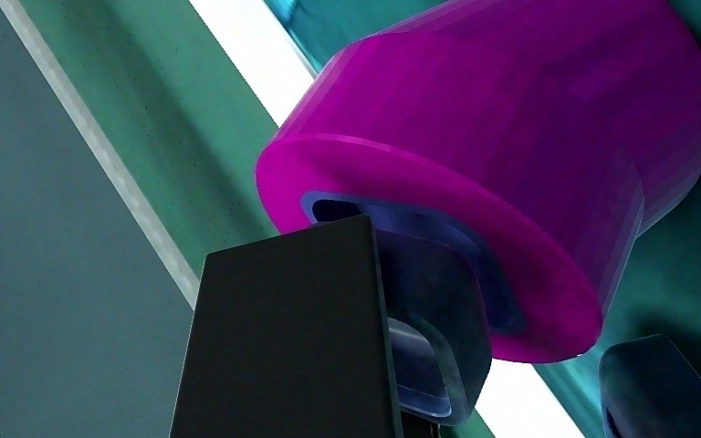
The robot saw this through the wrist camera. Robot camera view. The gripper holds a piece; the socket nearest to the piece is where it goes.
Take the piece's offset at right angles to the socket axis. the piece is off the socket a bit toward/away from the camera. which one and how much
toward, 5 mm
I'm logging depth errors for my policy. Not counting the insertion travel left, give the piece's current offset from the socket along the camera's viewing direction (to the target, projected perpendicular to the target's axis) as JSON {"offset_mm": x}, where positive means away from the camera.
{"offset_mm": -5}
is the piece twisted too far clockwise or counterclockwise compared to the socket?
clockwise
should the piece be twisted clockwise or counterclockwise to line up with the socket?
counterclockwise
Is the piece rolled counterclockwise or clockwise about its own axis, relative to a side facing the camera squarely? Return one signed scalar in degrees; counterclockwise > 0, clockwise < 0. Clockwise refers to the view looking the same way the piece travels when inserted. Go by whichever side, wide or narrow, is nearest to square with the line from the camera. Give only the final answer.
29
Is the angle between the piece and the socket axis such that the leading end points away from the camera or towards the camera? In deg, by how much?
9 degrees away
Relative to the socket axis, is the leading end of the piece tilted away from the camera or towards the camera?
away
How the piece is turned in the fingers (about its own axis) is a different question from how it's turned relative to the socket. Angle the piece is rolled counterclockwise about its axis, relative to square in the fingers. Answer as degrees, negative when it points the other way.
0
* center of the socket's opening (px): (411, 265)
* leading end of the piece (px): (406, 279)
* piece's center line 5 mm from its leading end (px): (393, 303)
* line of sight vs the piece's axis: 59 degrees
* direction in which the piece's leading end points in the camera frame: [0.46, -0.70, 0.55]
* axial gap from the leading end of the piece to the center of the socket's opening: 0.5 cm
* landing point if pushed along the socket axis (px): (418, 256)
